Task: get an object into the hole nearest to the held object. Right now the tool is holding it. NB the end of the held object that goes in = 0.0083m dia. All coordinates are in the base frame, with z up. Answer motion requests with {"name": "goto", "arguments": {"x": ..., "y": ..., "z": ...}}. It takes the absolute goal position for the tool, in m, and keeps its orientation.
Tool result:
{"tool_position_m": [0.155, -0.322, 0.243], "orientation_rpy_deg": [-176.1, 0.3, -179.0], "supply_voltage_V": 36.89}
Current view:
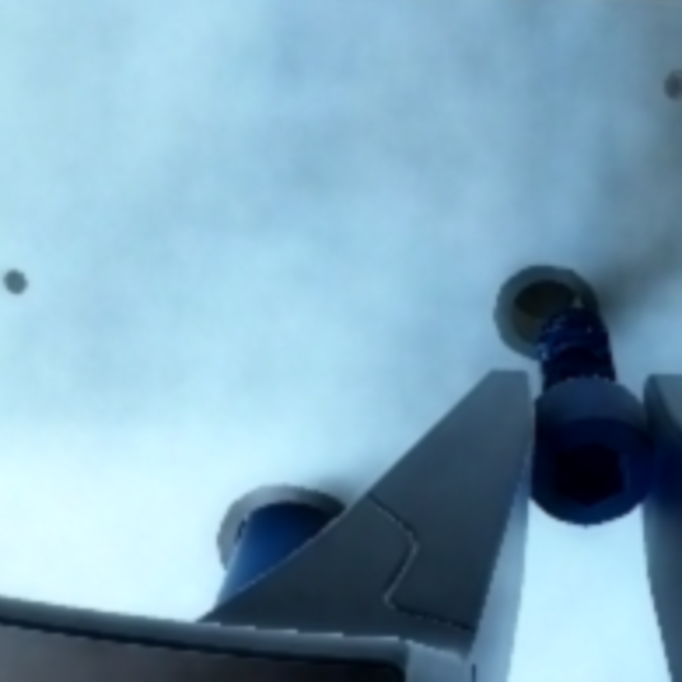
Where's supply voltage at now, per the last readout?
36.89 V
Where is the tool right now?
[0.155, -0.322, 0.243]
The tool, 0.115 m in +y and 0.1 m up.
{"name": "goto", "arguments": {"x": 0.155, "y": -0.207, "z": 0.343}}
